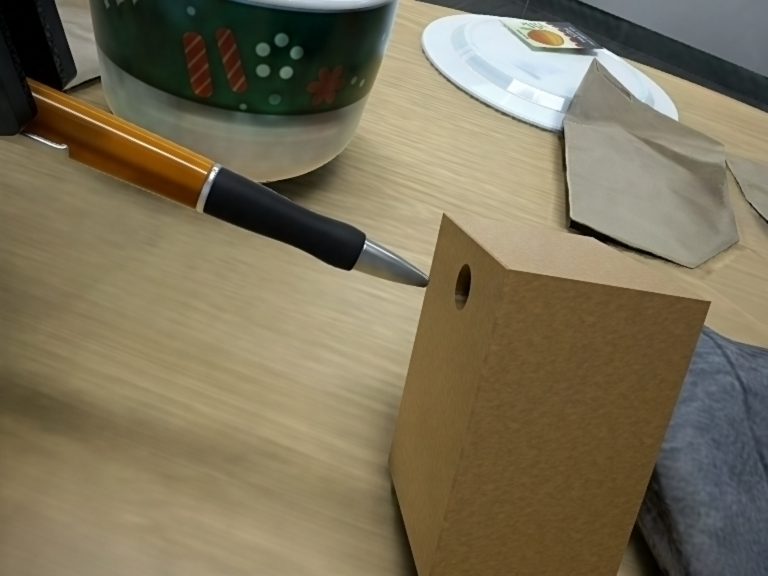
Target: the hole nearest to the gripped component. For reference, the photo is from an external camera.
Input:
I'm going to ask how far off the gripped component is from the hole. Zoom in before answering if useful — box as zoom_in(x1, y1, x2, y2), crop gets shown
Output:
zoom_in(260, 150, 520, 410)
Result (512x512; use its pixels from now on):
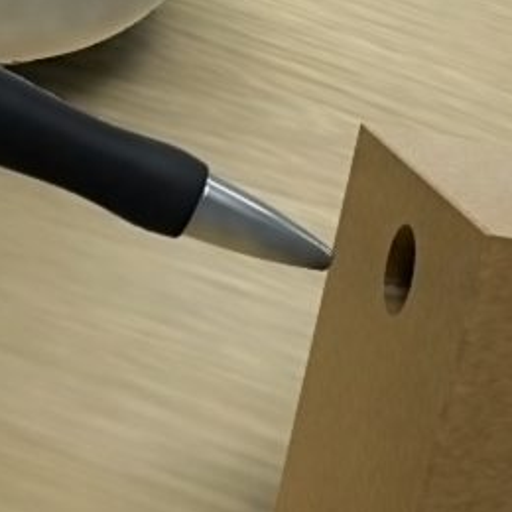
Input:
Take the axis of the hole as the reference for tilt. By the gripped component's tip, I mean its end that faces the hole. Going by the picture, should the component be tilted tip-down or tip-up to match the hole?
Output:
tip-up
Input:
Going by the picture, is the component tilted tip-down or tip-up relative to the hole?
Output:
tip-down
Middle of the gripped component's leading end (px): (330, 261)
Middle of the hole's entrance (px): (399, 270)
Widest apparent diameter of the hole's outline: 94 px
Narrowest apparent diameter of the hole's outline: 28 px
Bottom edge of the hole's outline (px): (391, 316)
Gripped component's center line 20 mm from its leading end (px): (173, 193)
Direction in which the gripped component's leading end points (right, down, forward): [0.90, 0.39, 0.19]
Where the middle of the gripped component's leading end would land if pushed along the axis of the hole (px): (398, 272)
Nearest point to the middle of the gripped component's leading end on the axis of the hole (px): (330, 259)
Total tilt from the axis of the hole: 14.4 degrees
